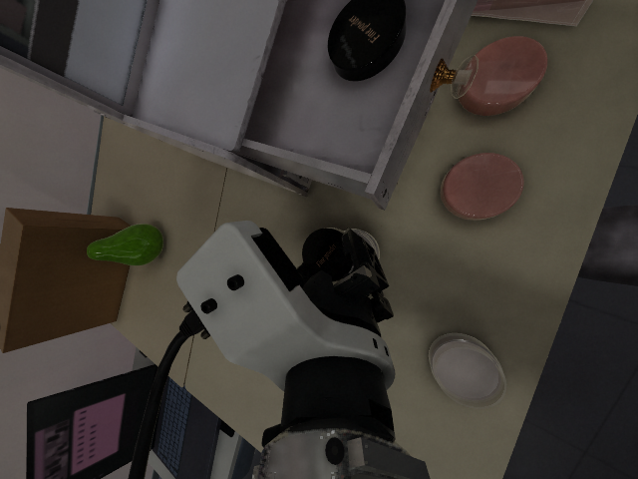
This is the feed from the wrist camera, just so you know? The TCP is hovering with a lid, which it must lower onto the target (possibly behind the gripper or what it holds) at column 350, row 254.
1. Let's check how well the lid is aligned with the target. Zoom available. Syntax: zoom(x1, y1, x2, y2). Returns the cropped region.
zoom(260, 190, 400, 330)
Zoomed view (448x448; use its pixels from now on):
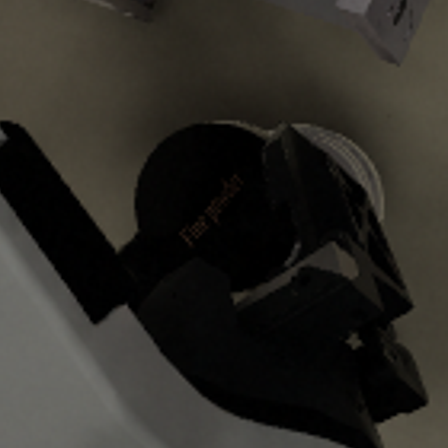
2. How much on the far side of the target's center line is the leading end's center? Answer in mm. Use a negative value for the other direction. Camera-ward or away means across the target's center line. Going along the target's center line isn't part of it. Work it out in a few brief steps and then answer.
Leading end at (224, 203), target at (290, 206)
Gap along the axis ≈ 6.2 mm
Pushed straight on, it lands at (231, 202)
Its miss has a component of 56.9 px to the far side
Scale that way ≈ 3.06 px/mm
Offset = 56.9 / 3.06 = 18.6 mm
So: 18.6
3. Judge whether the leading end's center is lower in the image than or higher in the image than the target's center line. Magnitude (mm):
5.0 mm higher
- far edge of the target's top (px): (218, 220)
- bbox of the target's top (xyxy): [217, 129, 370, 282]
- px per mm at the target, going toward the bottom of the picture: 3.2
